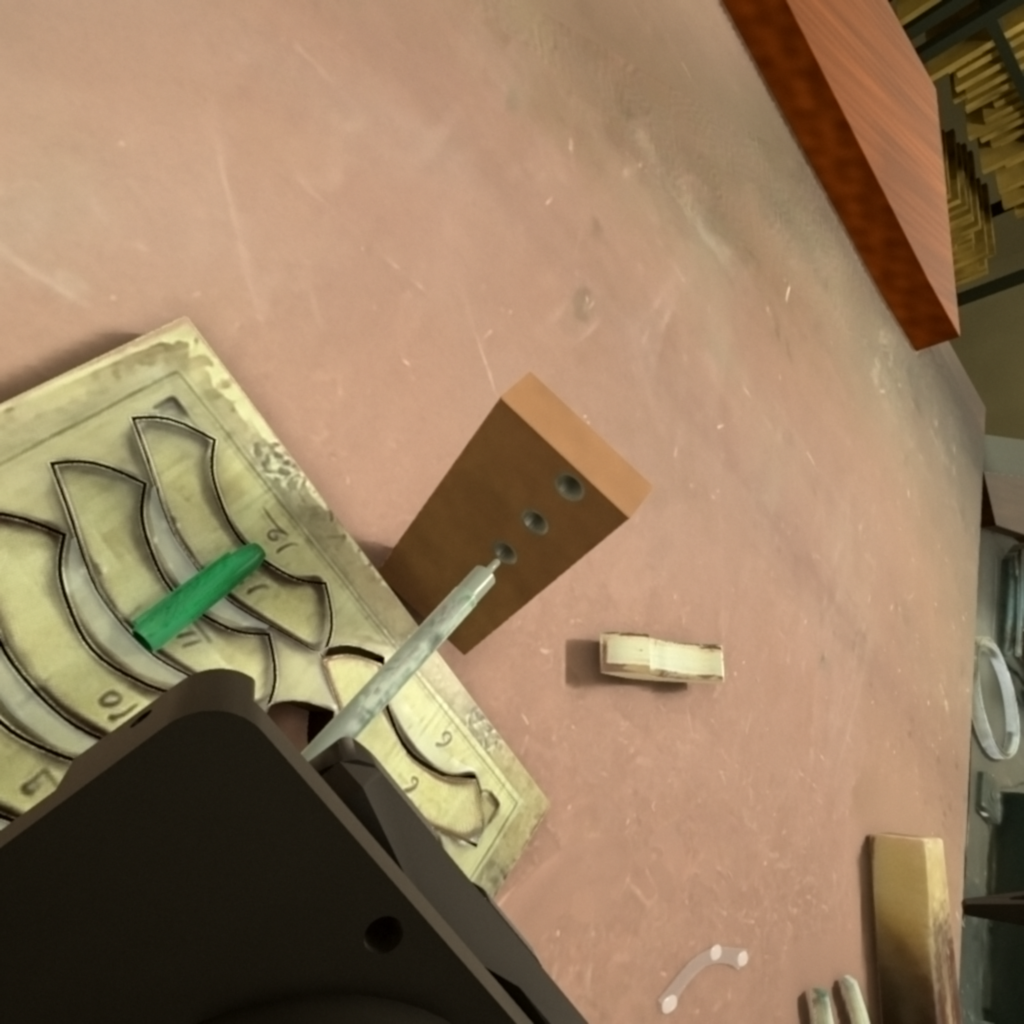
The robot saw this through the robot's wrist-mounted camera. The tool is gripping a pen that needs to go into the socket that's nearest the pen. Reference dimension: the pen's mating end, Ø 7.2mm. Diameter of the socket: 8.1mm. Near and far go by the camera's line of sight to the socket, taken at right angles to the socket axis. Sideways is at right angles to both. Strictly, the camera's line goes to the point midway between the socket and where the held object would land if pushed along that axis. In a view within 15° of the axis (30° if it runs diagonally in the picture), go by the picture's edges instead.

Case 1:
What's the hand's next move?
It's lined up and straight, so slide it straight in.
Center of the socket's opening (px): x=534, y=522
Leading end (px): x=498, y=560
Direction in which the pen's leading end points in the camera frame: [0.55, -0.57, 0.61]
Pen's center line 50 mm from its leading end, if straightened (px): x=391, y=678
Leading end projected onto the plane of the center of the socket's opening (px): x=533, y=522
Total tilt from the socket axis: 2°
